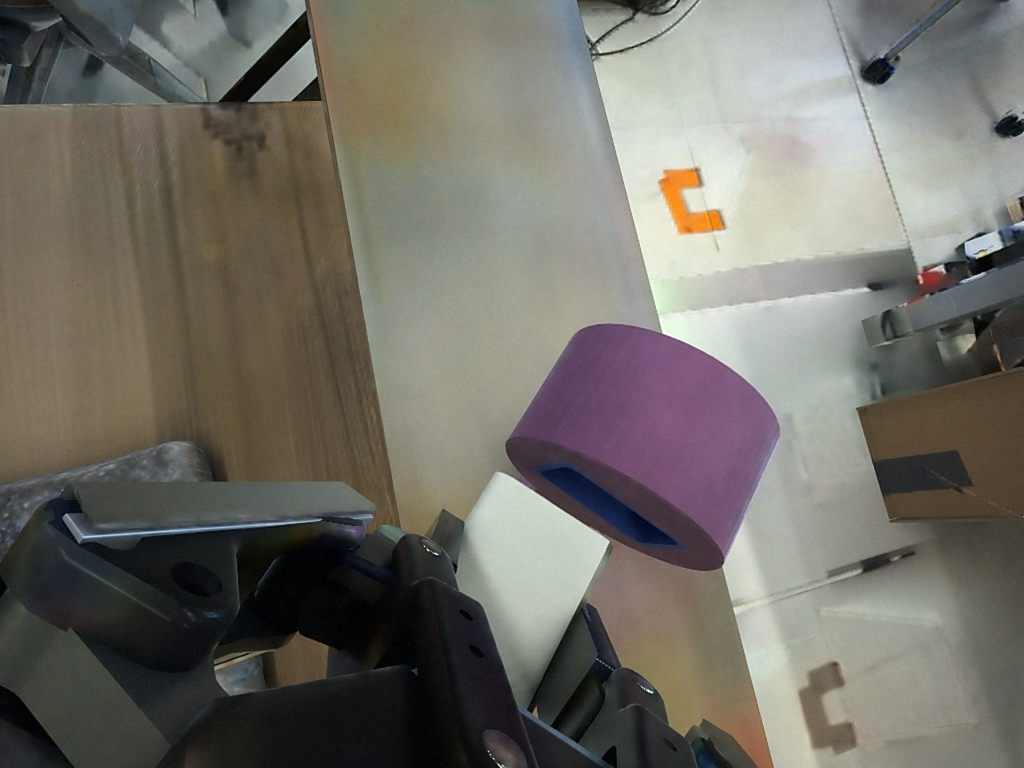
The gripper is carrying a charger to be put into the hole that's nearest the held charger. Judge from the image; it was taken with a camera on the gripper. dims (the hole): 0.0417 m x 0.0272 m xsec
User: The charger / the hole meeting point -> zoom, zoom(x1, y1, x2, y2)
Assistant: zoom(410, 240, 750, 580)
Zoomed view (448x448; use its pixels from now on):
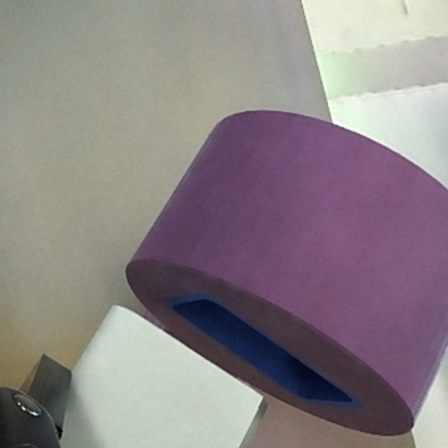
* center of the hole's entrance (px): (258, 352)
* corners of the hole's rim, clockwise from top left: (167, 306), (209, 297), (360, 403), (301, 398)
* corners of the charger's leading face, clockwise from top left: (115, 299), (276, 400), (244, 412), (102, 323)
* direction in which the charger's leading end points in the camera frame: [0.50, -0.78, 0.38]
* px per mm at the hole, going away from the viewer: 1.1
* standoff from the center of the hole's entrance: 13.1 mm
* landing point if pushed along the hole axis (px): (212, 307)
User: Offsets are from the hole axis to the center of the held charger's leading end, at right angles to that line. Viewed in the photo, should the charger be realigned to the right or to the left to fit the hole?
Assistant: Right
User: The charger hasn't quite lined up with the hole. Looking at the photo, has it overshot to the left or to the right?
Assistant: It has overshot to the left.
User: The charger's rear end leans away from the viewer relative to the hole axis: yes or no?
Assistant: no
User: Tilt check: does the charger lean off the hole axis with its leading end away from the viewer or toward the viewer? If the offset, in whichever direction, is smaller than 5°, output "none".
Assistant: none
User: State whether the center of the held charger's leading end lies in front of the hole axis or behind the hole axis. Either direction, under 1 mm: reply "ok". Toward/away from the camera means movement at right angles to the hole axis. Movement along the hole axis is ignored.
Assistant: in front
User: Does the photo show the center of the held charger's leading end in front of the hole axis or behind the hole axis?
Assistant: in front
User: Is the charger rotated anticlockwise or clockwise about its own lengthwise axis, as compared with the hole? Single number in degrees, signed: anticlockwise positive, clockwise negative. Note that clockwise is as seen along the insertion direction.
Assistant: 12
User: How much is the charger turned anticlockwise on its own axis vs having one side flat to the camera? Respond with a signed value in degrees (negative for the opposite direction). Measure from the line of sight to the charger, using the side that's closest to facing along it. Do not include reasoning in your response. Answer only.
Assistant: -5
